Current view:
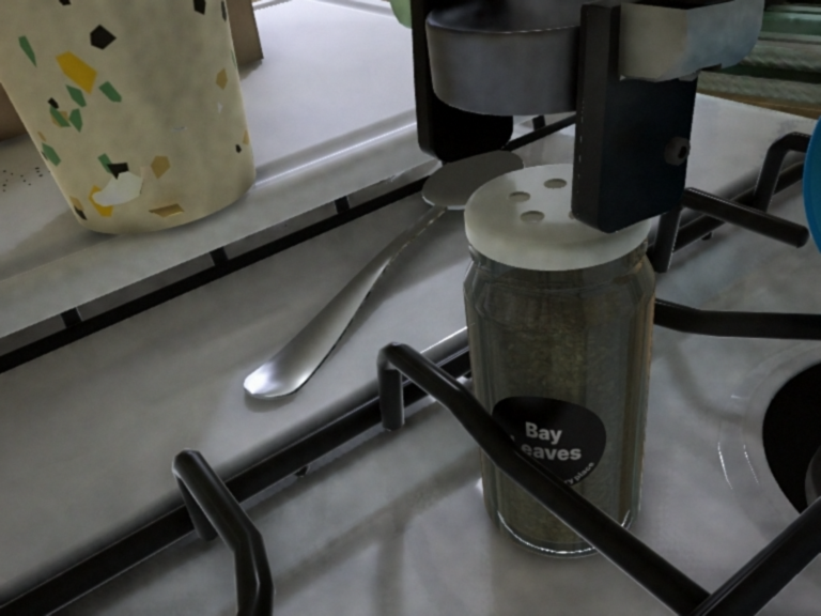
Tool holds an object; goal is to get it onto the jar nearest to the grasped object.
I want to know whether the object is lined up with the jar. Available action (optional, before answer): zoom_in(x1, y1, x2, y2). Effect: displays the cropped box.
zoom_in(310, 0, 740, 430)
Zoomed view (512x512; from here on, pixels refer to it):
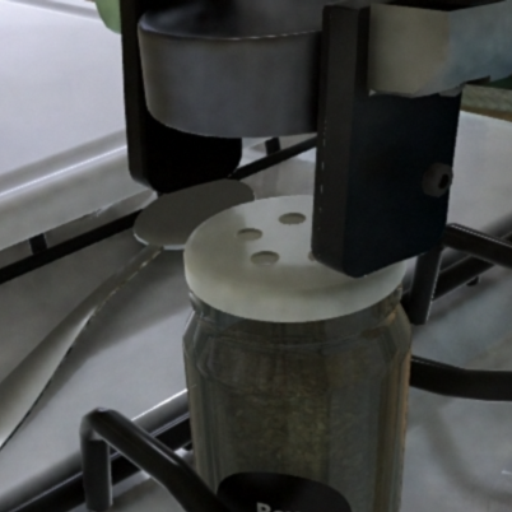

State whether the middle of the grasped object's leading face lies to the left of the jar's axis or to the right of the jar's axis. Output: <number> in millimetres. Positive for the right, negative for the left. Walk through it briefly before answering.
Lower end at (281, 91), jar at (292, 238)
Gap along the axis ≈ 27.2 mm
Pushed straight on, it lands at (285, 243)
Its miss has a component of 7.0 px to the left
Scale that way ≈ 5.72 px/mm
Offset = 7.0 / 5.72 = 1.2 mm
Answer: -1.2

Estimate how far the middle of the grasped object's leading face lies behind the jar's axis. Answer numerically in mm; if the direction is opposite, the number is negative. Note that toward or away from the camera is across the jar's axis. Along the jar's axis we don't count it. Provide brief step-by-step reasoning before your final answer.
Lower end at (281, 91), jar at (292, 238)
Gap along the axis ≈ 27.2 mm
Pushed straight on, it lands at (285, 243)
Its miss has a component of 5.0 px toward the viewer
Scale that way ≈ 2.55 px/mm
Offset = 5.0 / 2.55 = 2.0 mm
Answer: -2.0

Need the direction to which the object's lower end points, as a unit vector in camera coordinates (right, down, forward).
[0.14, 0.83, 0.54]

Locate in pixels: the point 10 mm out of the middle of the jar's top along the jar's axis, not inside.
(291, 186)

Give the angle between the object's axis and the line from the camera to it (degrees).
73°
